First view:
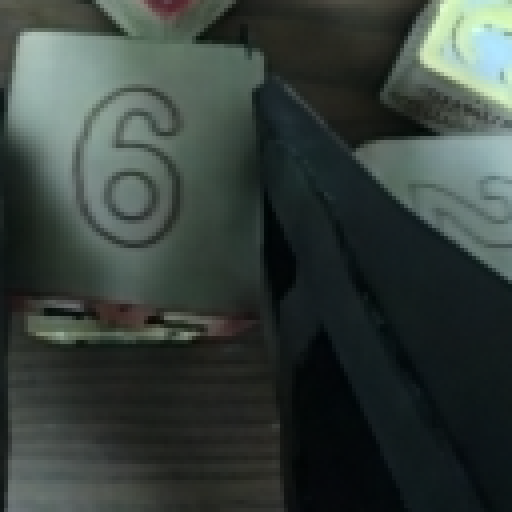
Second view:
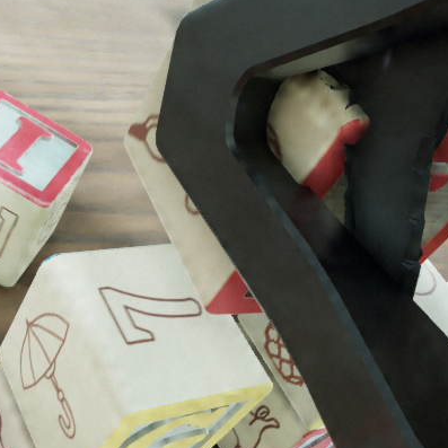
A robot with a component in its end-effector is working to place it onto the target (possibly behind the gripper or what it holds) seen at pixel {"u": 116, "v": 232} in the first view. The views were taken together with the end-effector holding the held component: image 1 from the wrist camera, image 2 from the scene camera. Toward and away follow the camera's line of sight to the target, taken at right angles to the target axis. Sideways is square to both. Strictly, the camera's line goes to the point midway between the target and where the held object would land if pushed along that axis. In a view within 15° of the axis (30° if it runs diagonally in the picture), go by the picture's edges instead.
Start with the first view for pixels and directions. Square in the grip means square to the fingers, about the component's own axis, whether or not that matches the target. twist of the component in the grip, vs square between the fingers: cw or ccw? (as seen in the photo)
cw
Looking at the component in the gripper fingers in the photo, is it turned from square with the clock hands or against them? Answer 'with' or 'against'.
with
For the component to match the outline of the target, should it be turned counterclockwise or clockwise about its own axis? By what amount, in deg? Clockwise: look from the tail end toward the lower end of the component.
6° counterclockwise
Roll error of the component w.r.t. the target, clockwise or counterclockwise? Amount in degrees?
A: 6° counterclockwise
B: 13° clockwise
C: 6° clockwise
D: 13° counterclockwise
C
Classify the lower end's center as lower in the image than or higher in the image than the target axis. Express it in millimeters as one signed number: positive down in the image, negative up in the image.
0
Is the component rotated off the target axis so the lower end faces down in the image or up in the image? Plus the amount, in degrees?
1° down
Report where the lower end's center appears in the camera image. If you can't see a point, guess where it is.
(129, 212)
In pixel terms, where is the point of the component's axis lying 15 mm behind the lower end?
(129, 189)
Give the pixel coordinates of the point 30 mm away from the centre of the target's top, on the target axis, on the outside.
(112, 199)
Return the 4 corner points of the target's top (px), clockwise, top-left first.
(33, 145), (196, 142), (209, 331), (27, 332)
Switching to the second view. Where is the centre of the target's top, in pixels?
(163, 318)
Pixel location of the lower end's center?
(244, 228)
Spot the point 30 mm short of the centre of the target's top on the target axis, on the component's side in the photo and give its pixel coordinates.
(265, 181)
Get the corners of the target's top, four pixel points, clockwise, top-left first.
(47, 252), (191, 239), (279, 384), (128, 418)
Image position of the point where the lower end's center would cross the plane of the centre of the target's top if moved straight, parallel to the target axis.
(175, 318)
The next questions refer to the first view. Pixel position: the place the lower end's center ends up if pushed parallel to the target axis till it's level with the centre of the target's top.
(129, 234)
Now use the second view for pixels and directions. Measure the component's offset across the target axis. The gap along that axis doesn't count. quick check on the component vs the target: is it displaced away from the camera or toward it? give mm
away from the camera, 2 mm
